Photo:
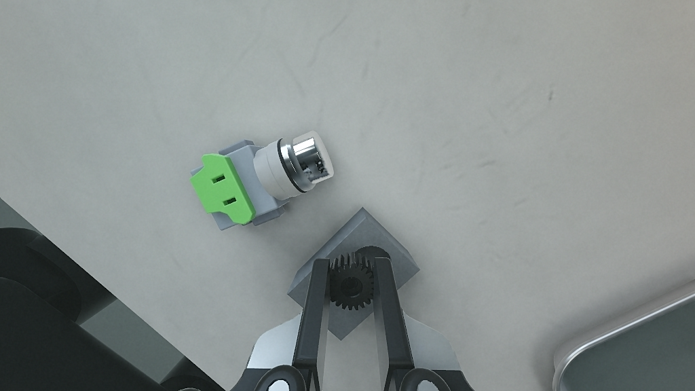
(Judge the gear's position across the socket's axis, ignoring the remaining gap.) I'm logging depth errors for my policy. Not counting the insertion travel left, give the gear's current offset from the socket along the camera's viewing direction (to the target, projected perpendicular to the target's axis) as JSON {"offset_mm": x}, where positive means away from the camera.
{"offset_mm": -3.9}

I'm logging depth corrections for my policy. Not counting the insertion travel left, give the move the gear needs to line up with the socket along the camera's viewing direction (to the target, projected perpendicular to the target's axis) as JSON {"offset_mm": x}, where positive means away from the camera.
{"offset_mm": 3.9}

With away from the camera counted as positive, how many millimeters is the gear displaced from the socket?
-3.9 mm

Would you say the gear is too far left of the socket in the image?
Yes

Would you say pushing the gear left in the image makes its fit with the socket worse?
Yes
